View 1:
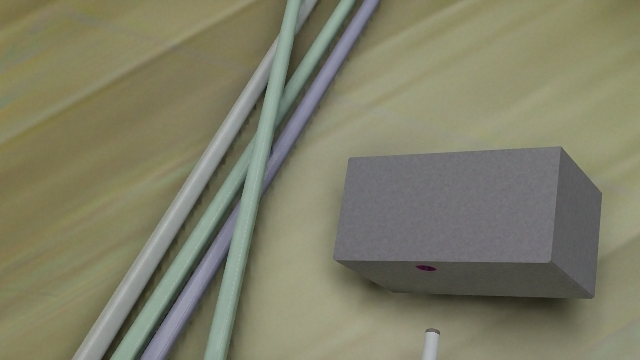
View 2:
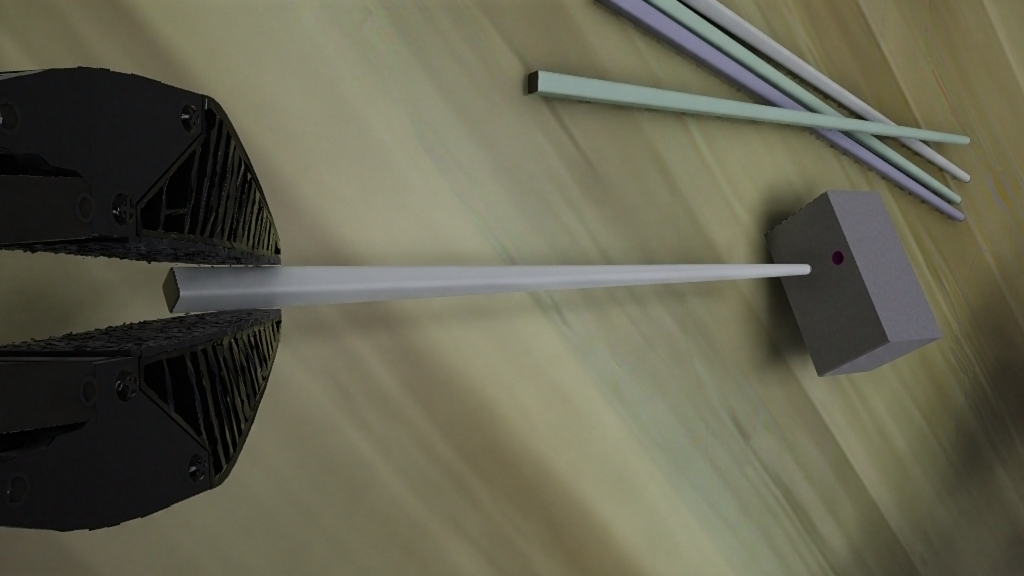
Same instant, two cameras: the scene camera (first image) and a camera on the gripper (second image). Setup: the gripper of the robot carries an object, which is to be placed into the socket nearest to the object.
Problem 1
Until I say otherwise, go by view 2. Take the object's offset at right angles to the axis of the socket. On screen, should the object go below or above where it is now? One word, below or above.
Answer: above
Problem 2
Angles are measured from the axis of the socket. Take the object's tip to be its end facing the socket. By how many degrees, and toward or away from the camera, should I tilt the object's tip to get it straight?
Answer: 11 degrees, toward the camera.
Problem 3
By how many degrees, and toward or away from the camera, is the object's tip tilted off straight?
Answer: 11 degrees, away from the camera.
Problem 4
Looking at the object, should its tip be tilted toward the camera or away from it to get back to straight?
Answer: toward
